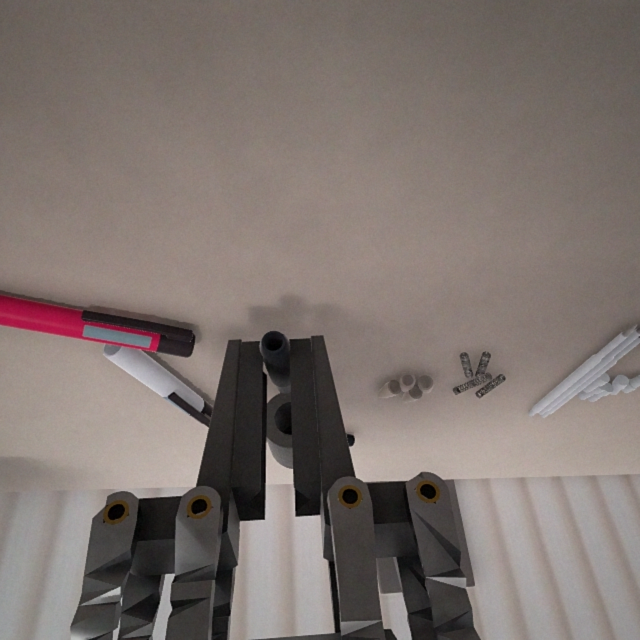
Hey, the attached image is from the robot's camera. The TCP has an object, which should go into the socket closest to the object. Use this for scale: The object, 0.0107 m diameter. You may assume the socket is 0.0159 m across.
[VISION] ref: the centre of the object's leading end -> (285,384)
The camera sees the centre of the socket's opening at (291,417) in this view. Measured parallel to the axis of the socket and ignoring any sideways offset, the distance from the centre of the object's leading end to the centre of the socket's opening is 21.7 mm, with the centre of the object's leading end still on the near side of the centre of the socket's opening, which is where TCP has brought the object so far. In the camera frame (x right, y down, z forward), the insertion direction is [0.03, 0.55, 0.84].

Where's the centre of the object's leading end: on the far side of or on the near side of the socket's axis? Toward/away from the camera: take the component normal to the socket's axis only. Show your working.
Leading end at (285,384), socket at (291,417)
Gap along the axis ≈ 21.7 mm
Pushed straight in, it lands at (289,404)
Its miss has a component of 13.4 px to the far side
Scale that way ≈ 2.01 px/mm
Offset = 13.4 / 2.01 = 6.7 mm
Answer: Far side

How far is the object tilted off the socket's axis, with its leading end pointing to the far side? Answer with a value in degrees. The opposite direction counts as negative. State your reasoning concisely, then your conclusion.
If it were straight, the object would be seen about 26° from end-on
It's seen about 17° from end-on
Its rear end leans 26 - 17 = 9° to the near side, so its leading end points to the far side
Answer: 9

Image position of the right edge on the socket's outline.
(308,413)

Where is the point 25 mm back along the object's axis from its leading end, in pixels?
(280,366)

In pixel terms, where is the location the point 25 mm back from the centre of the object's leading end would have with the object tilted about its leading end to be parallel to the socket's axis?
(279,356)
